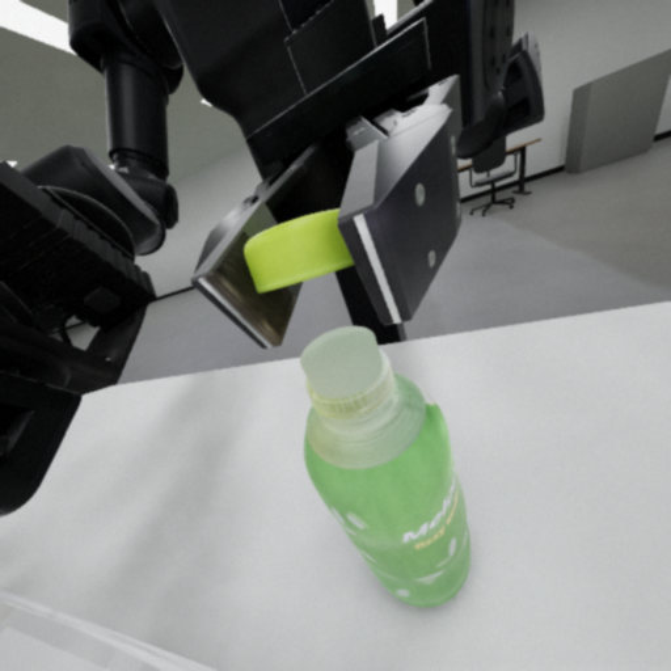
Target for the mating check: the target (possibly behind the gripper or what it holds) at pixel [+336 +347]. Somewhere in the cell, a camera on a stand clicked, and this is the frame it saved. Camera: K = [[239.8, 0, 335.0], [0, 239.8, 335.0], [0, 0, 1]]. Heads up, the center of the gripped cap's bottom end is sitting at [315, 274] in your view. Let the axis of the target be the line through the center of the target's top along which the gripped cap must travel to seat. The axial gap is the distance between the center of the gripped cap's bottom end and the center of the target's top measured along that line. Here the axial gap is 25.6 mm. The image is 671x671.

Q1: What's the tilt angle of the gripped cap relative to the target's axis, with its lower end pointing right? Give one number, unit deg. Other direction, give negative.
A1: -4
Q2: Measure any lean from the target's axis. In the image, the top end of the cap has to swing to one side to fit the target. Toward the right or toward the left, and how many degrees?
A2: Toward the left, 4°
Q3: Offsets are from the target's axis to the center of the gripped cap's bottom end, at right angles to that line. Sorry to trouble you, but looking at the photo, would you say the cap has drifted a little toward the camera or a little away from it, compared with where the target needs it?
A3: toward
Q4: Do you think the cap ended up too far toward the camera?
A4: Yes
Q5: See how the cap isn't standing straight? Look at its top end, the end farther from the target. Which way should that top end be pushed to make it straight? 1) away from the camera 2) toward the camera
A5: 2
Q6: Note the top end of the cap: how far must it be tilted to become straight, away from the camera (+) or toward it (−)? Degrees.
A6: -12°
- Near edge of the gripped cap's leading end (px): [318, 276]
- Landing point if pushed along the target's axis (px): [345, 351]
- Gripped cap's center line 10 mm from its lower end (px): [303, 235]
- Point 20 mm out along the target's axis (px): [314, 292]
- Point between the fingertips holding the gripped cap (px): [301, 299]
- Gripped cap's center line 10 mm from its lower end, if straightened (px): [300, 236]
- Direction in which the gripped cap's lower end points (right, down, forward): [0.28, 0.92, 0.29]
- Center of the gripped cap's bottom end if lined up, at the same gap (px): [307, 274]
